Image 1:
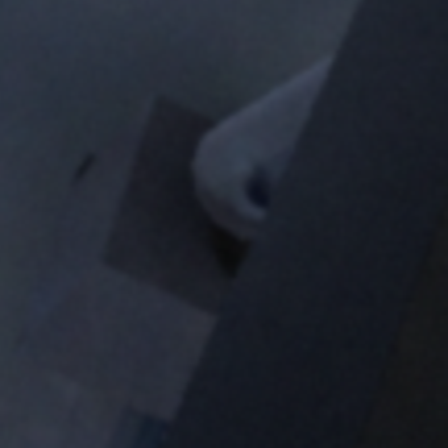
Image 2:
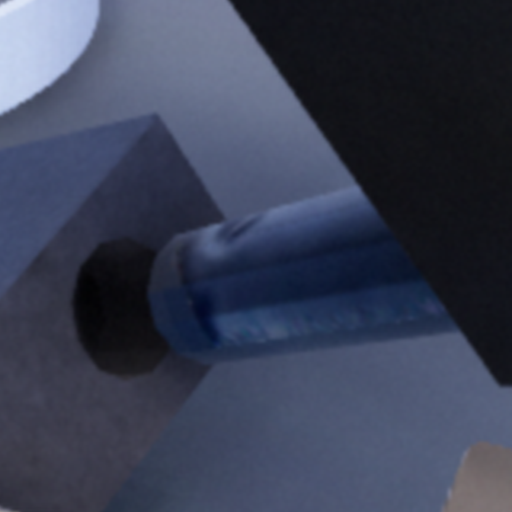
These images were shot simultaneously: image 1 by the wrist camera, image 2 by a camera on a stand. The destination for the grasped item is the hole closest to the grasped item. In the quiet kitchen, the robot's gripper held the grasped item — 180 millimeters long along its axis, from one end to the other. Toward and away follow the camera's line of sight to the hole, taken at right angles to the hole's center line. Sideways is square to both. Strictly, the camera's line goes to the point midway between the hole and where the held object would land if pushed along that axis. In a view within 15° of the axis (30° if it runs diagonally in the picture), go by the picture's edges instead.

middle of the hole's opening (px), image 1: (266, 244)
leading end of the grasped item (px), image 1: (246, 179)
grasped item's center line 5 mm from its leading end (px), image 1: (269, 167)
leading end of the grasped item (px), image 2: (205, 296)
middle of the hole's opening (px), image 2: (126, 308)
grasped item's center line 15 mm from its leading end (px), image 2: (303, 276)
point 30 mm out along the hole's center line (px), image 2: (375, 289)
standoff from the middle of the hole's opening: 4.3 mm
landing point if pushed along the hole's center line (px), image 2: (174, 299)
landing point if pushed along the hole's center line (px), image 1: (229, 196)
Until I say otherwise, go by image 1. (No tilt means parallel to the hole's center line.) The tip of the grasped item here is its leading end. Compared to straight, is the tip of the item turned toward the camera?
No
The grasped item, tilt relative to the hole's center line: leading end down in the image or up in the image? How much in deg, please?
9° up
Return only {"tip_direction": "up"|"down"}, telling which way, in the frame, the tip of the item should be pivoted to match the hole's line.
{"tip_direction": "down"}
